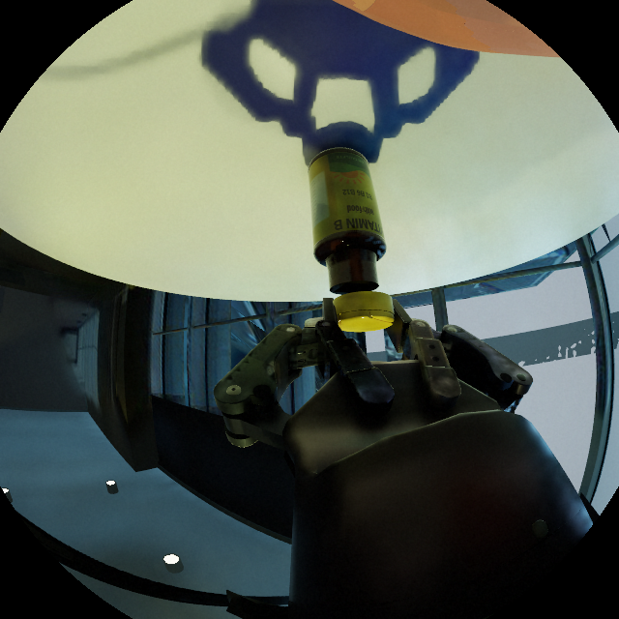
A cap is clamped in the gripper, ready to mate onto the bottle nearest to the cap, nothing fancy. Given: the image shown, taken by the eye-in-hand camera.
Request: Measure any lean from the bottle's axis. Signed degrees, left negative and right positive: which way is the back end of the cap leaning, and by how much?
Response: -2°
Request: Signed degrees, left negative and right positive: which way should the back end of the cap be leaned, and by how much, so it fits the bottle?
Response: +2°
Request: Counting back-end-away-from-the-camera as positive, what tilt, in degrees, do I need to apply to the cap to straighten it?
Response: 5 degrees
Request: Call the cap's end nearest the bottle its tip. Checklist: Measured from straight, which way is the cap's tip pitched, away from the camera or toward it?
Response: The tip is pitched 5° away from the camera.
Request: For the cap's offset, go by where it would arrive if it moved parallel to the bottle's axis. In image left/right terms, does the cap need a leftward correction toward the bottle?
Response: Yes
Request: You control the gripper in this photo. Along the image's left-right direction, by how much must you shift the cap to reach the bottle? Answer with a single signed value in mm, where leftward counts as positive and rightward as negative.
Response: +4.4 mm
